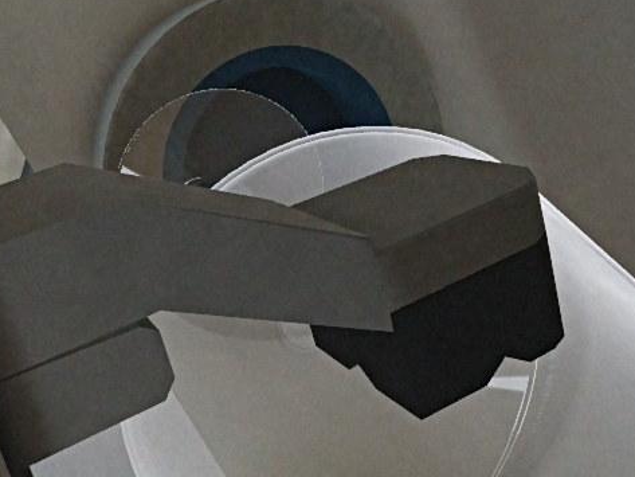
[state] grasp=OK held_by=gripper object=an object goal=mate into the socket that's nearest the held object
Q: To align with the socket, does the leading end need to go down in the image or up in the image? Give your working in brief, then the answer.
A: Leading end at (220, 193), socket at (284, 169)
Gap along the axis ≈ 3.7 mm
Pushed straight in, it lands at (218, 191)
Its miss has a component of 18.8 px down in the image
Scale that way ≈ 2.82 px/mm
Offset = 18.8 / 2.82 = 6.7 mm
Answer: up
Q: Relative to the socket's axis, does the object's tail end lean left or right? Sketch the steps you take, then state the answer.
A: Leading end at (220, 193)
50 mm back along its center line: (252, 232)
If it were straight, that would be at (265, 229)
The difference has a component of 12.7 px left
At about 3.44 px/mm, that's 12.7 / 3.44 = 3.7 mm
Its tail end leans asin(3.7 / 50) = 4° that way, so its leading end points right
Answer: left
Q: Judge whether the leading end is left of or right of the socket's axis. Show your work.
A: Leading end at (220, 193), socket at (284, 169)
Gap along the axis ≈ 3.7 mm
Pushed straight in, it lands at (218, 191)
Its miss has a component of 65.9 px left
Scale that way ≈ 2.75 px/mm
Offset = 65.9 / 2.75 = 24.0 mm
Answer: left
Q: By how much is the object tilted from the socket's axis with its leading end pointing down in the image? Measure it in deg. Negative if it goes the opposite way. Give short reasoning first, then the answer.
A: Leading end at (220, 193)
50 mm back along its center line: (252, 232)
If it were straight, that would be at (265, 229)
The difference has a component of 2.4 px down in the image
At about 3.49 px/mm, that's 2.4 / 3.49 = 0.7 mm
Its tail end leans asin(0.7 / 50) = 1° that way, so its leading end points up in the image
Answer: -1
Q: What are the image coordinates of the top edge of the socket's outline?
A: (285, 66)
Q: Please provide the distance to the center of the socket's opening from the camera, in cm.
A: 27.3 cm
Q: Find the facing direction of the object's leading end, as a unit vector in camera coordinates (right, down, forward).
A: [-0.18, -0.16, 0.97]
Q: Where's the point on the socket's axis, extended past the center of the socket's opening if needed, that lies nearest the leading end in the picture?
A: (287, 171)
